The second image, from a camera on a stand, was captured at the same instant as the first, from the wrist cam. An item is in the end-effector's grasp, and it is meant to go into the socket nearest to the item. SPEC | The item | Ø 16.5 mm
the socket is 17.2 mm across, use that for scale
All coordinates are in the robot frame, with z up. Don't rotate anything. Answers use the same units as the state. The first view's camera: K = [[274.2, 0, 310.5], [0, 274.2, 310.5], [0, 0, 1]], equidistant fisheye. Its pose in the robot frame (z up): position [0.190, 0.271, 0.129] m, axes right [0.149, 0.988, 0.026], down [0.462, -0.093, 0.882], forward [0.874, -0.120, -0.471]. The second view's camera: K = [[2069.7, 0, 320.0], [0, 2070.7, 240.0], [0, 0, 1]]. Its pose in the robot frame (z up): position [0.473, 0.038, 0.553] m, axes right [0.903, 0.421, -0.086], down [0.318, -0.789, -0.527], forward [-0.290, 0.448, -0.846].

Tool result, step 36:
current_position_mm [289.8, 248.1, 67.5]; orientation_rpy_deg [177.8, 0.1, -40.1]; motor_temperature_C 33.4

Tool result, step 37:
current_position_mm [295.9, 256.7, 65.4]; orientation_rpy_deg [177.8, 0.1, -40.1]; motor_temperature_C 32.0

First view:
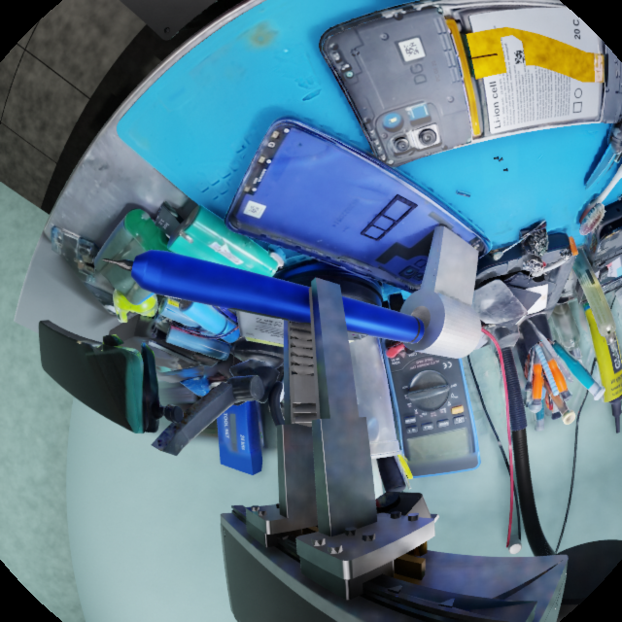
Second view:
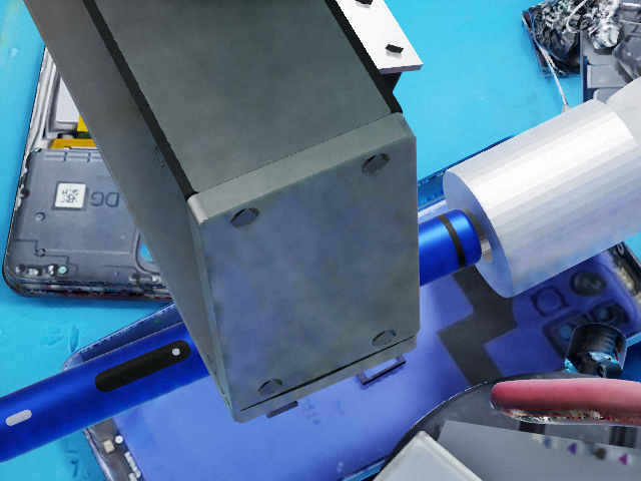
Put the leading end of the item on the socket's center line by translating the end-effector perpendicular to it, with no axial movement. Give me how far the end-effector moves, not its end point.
[-2.2, 1.7, -7.1]
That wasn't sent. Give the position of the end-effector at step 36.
[289.8, 248.1, 67.5]
